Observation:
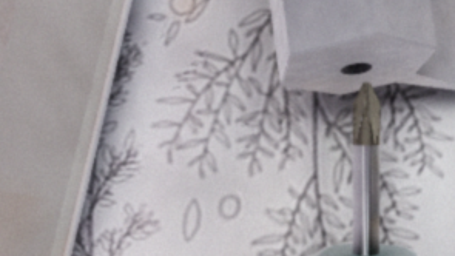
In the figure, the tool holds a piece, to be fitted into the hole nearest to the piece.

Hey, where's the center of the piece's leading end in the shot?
x=366, y=82
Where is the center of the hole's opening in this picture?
x=356, y=68
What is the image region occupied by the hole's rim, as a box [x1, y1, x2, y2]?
[340, 63, 372, 74]
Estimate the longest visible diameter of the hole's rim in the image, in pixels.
32
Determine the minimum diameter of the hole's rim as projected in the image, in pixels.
11
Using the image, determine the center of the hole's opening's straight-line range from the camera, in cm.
13.9 cm
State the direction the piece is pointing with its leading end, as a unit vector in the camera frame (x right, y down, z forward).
[0.01, -0.98, -0.18]
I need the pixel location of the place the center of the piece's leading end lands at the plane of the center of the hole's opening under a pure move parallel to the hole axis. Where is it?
x=363, y=62
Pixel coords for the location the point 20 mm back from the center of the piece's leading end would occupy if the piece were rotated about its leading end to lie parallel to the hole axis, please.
x=380, y=173
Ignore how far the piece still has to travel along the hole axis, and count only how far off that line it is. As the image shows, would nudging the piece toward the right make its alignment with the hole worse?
Yes
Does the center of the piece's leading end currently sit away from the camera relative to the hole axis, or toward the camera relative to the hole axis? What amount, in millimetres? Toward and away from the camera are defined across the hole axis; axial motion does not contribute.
3.3 mm toward
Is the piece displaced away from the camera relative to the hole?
No
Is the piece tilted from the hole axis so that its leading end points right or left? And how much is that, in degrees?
9° right
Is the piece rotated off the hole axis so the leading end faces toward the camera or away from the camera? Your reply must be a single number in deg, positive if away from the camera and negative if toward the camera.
-16
